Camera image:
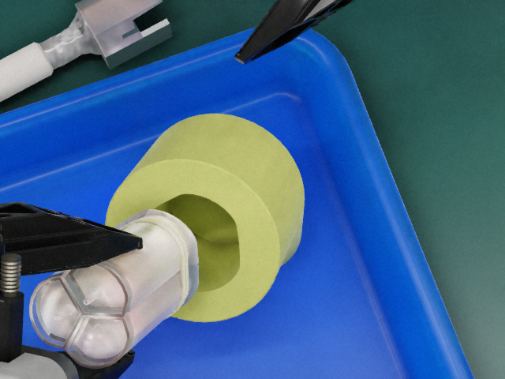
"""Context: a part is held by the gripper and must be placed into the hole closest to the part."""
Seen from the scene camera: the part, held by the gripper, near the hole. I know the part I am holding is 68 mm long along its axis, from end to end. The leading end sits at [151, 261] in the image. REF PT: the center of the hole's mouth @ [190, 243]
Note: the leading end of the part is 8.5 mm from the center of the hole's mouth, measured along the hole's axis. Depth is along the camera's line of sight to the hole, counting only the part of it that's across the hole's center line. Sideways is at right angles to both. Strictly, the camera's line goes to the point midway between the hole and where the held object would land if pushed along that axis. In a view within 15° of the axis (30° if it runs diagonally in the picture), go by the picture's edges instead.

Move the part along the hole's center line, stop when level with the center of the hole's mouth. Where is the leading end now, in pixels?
[158, 250]
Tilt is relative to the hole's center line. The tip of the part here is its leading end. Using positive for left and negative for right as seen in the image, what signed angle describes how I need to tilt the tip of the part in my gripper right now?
8°
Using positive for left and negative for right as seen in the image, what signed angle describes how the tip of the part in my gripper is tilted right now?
-8°
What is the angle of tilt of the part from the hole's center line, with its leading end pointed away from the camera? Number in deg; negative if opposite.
10
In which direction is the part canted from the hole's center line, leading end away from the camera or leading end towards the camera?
Away
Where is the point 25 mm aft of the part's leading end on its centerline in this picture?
[127, 280]
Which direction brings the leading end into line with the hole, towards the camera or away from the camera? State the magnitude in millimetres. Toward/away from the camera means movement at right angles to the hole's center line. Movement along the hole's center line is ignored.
Towards, 9.8 mm
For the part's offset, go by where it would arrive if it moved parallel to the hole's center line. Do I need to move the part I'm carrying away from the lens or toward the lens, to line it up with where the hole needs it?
I need to move it toward the lens.
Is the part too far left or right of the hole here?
left
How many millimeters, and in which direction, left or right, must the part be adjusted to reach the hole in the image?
8.3 mm, right
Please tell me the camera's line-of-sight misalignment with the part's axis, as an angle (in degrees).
25°
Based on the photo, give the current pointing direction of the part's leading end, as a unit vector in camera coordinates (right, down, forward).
[0.26, -0.20, 0.95]
